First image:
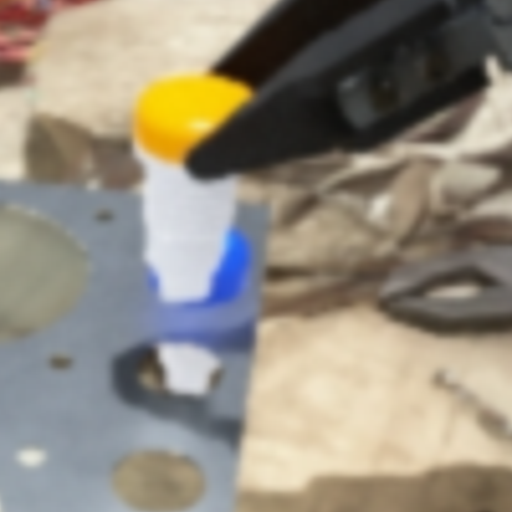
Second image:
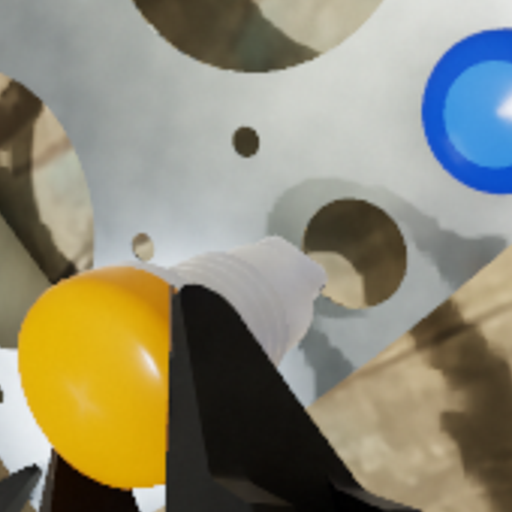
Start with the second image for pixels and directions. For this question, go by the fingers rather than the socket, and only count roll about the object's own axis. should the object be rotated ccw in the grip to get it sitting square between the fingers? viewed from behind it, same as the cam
no

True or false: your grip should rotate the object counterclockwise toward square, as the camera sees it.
False

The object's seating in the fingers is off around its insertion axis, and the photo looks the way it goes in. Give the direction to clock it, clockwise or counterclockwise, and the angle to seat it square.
clockwise, 11°

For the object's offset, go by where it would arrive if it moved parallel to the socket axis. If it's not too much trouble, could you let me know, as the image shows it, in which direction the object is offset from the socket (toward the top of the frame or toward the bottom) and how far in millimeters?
Toward the top of the frame, 1.2 mm

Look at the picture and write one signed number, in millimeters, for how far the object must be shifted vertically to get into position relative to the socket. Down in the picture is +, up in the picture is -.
+1.2 mm
